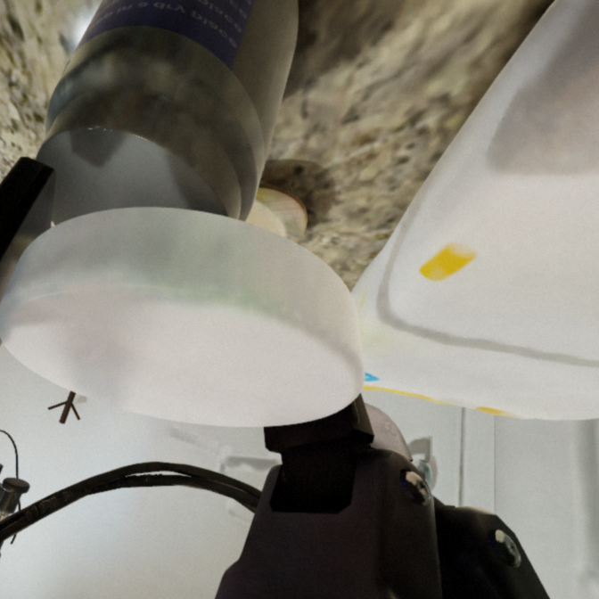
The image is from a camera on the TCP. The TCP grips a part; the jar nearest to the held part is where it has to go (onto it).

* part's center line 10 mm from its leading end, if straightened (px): [155, 381]

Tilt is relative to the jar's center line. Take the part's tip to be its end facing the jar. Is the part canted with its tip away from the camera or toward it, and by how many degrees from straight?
Tip away from the camera, 11°

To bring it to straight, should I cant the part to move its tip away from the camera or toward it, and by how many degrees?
Tip toward the camera, 11°
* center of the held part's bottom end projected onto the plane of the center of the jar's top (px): [206, 223]
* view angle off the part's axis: 63°
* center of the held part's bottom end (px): [169, 337]
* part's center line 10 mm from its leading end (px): [161, 380]

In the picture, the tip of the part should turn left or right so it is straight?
right

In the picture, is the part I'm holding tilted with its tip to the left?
Yes
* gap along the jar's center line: 30.9 mm

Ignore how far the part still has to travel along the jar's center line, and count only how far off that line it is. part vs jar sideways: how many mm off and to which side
18.5 mm, right

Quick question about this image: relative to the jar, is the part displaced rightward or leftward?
It's displaced rightward.

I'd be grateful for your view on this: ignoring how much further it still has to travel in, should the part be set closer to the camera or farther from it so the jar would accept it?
farther

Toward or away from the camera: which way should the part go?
Away from the camera
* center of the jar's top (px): [129, 230]
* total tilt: 12°
